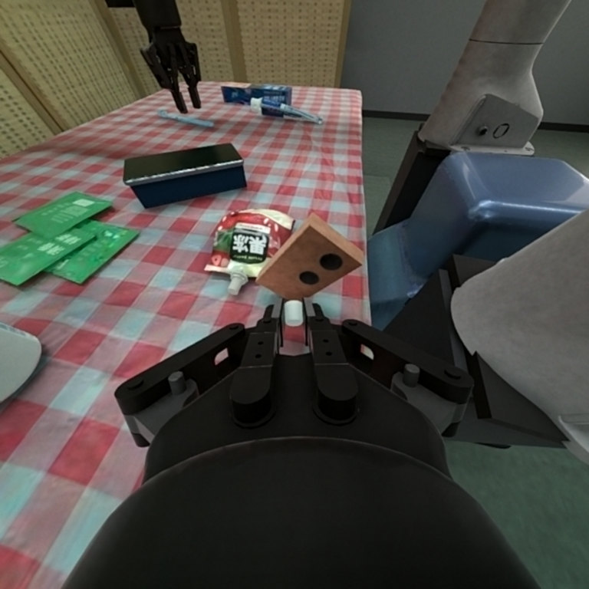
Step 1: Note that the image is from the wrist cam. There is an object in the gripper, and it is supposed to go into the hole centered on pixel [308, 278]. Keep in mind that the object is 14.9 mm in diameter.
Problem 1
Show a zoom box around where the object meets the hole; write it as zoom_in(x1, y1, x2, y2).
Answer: zoom_in(260, 240, 360, 340)
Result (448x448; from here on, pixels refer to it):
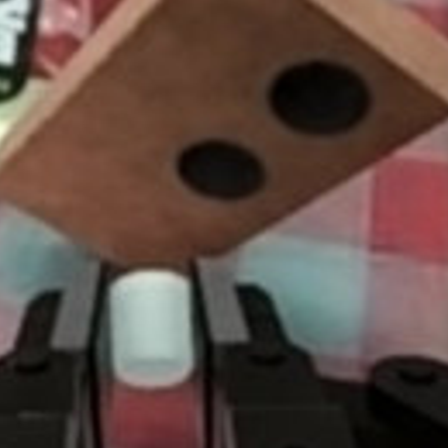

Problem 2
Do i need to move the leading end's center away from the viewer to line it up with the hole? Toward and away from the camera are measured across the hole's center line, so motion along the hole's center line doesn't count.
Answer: No

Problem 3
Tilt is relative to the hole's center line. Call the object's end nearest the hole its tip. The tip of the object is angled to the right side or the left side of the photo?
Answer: It is angled to the left side.

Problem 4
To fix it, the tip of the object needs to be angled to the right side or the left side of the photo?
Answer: It needs to be angled to the right side.

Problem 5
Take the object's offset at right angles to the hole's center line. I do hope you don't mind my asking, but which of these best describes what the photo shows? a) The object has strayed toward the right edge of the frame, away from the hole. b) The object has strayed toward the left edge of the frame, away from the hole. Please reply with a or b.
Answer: b

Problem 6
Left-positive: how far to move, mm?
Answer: -7.4 mm

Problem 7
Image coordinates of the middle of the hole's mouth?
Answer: [220, 171]

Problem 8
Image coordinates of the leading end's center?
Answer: [151, 291]

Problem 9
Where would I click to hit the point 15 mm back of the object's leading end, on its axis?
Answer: [152, 367]

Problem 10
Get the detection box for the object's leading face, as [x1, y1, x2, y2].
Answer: [110, 270, 192, 309]

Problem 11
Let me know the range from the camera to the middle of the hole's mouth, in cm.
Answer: 16.4 cm

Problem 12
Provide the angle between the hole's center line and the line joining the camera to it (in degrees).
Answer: 51 degrees

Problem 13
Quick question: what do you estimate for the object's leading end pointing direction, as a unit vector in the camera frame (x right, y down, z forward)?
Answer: [-0.02, -0.86, 0.52]

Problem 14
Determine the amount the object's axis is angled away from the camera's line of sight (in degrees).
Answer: 62 degrees

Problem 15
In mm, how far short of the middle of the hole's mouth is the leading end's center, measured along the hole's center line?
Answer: 22.0 mm
